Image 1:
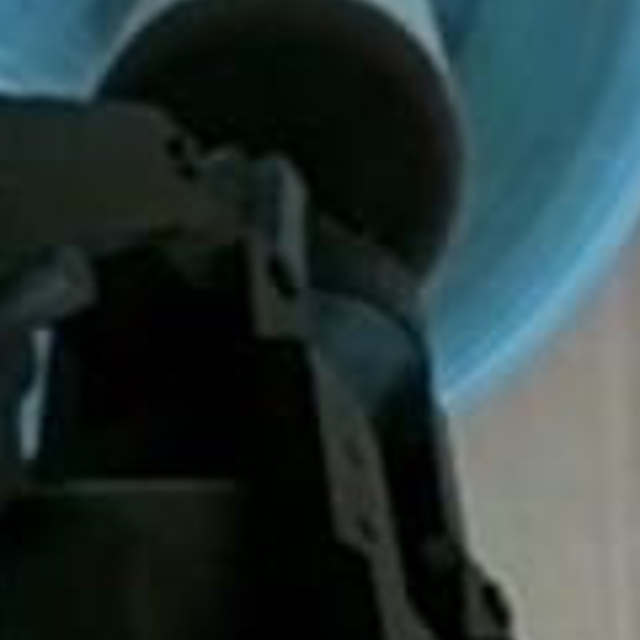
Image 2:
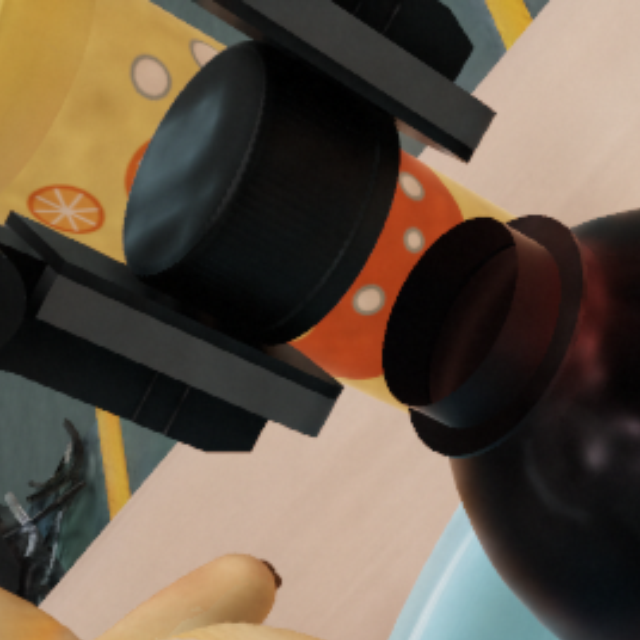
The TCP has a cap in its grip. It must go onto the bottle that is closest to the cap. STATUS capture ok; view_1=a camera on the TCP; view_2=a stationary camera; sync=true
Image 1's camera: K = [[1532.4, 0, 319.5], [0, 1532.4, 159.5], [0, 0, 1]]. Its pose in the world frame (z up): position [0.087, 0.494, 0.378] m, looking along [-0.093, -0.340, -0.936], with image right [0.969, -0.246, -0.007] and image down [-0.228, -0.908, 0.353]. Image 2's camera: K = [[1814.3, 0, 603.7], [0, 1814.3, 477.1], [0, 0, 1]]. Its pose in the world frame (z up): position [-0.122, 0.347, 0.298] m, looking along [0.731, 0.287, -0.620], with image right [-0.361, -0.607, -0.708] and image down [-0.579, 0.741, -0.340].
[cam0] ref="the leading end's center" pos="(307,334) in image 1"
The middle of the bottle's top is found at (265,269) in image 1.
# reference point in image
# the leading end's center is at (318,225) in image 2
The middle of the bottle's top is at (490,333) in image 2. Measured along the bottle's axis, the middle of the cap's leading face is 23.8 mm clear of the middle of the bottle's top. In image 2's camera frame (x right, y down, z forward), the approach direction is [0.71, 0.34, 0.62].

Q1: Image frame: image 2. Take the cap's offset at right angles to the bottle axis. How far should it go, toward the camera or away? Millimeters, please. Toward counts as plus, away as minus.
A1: +6 mm
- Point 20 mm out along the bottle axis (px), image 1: (259,333)
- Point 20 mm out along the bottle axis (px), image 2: (360,266)
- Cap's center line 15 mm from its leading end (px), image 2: (210,166)
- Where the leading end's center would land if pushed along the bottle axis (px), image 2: (472,306)
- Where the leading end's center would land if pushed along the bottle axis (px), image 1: (309,258)
